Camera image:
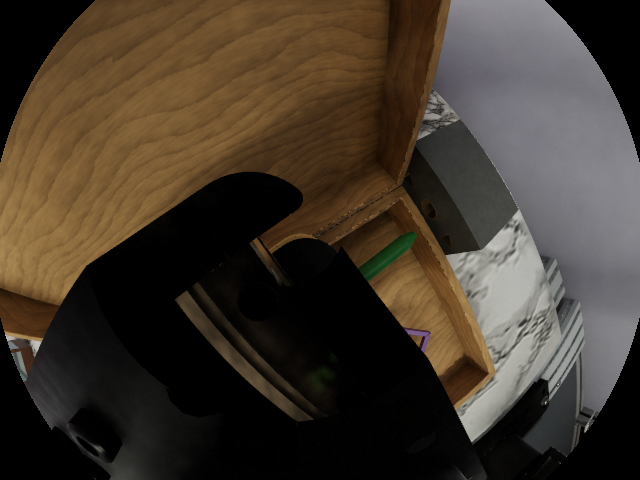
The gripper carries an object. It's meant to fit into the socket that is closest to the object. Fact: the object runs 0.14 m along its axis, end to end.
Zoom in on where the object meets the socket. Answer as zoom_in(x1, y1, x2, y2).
zoom_in(370, 160, 490, 280)
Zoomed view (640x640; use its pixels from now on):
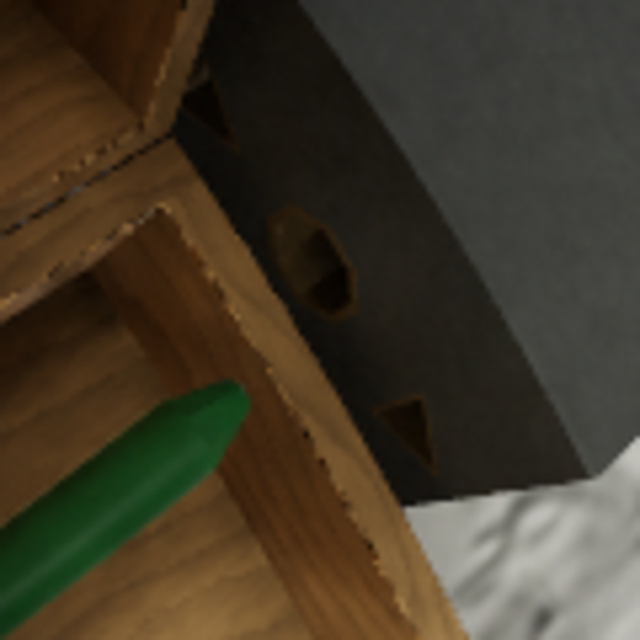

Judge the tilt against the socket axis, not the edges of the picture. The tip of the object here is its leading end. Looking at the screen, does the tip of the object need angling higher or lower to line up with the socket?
Lower

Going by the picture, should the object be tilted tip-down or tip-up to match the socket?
tip-down
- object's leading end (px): (237, 393)
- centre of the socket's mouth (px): (312, 264)
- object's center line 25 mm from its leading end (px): (54, 540)
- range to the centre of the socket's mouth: 13.3 cm
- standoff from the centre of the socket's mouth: 16 mm
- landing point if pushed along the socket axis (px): (339, 317)
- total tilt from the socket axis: 3°
